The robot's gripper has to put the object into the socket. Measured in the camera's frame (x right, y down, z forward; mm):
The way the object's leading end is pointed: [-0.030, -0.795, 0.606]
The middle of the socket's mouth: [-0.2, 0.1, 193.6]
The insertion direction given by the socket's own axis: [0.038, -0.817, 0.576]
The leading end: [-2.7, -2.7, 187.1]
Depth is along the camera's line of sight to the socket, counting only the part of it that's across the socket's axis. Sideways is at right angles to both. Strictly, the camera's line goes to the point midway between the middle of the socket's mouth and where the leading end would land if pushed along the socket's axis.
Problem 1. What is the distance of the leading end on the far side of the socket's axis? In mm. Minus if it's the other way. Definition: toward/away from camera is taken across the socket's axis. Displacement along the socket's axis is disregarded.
-6.7
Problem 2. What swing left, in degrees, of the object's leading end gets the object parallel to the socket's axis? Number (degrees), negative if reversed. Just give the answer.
-4
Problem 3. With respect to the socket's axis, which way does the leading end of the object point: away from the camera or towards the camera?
away
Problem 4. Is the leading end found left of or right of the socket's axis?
left
